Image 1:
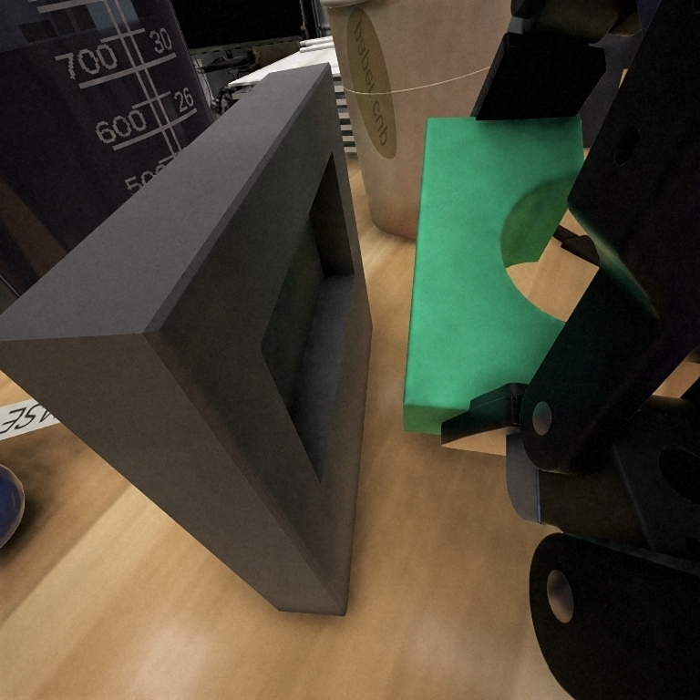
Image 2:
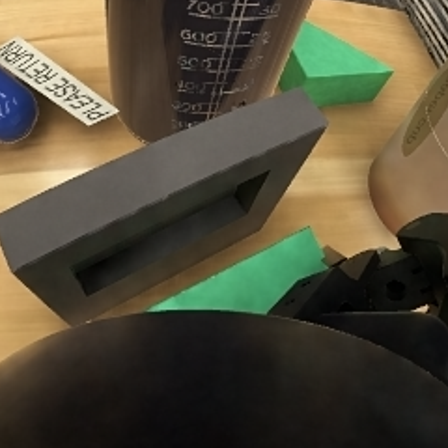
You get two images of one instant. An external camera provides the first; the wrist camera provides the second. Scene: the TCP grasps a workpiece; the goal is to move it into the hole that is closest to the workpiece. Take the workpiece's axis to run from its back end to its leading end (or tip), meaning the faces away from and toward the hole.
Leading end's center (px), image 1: (414, 281)
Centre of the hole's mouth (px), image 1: (327, 295)
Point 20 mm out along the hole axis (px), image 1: (409, 289)
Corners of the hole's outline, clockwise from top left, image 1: (332, 149), (354, 274), (321, 485), (259, 348)
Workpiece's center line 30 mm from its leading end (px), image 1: (535, 286)
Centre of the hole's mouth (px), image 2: (172, 236)
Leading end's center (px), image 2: (222, 275)
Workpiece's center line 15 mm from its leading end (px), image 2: (240, 310)
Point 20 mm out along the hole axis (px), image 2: (199, 282)
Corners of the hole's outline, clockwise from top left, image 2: (68, 267), (271, 169), (246, 214), (87, 296)
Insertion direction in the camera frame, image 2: [-0.53, -0.82, 0.23]
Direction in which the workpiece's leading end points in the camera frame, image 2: [-0.45, -0.88, 0.17]
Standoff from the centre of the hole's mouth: 21 mm
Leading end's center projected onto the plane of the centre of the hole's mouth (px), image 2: (195, 229)
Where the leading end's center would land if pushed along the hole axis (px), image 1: (336, 287)
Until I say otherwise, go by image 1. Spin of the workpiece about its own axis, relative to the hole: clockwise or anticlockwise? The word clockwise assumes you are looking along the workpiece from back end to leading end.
Anticlockwise
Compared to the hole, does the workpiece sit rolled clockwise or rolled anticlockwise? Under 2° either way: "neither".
Anticlockwise
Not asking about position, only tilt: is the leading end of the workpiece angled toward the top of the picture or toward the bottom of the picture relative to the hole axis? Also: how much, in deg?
Up, 7°
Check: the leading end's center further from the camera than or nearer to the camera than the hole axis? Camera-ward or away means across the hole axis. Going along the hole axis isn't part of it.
Further
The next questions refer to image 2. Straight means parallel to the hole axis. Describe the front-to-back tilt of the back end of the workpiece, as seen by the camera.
Leaning away from the camera
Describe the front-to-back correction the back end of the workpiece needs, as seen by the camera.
Leaning toward the camera
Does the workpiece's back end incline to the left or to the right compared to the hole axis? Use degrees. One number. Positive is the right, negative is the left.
-5
